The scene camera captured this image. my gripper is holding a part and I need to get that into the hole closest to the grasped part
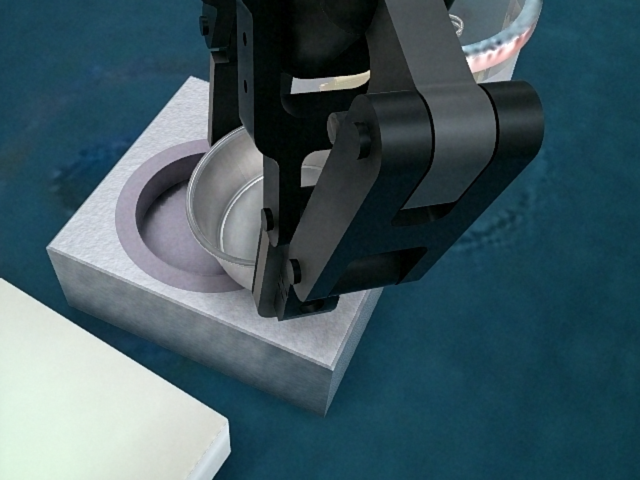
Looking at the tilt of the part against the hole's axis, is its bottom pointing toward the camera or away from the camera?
Away
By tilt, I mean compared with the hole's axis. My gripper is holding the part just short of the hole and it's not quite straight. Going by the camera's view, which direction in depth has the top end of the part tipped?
Toward the camera
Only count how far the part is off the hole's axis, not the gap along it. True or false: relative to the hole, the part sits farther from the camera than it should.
False
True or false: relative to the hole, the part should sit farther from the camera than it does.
True
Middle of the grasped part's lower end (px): x=291, y=227
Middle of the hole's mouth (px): x=215, y=209
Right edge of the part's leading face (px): x=369, y=214
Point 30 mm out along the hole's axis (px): x=211, y=142
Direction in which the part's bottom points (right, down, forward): [0.20, 0.51, 0.83]
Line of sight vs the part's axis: 35°
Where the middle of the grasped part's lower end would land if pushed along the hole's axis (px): x=290, y=244
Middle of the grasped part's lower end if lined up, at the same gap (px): x=214, y=191
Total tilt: 17°
